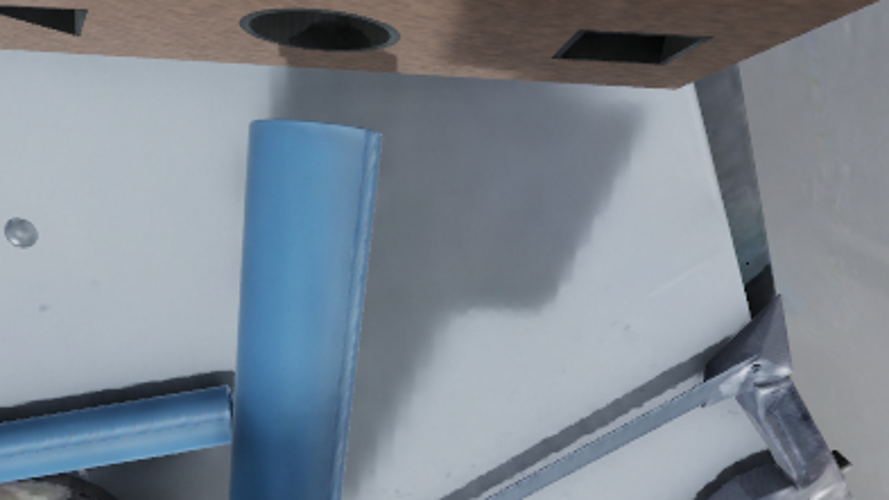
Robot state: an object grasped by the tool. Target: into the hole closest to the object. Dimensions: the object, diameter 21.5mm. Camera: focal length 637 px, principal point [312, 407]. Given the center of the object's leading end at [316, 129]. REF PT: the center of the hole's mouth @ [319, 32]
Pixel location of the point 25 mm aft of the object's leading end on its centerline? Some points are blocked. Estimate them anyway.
[302, 285]

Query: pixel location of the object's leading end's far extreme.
[315, 135]

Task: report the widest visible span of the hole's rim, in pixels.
142

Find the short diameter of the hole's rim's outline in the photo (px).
36

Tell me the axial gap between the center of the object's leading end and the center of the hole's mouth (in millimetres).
14.4

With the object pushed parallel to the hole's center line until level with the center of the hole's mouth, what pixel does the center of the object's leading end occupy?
[323, 27]

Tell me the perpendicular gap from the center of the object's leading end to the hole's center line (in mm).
3.2
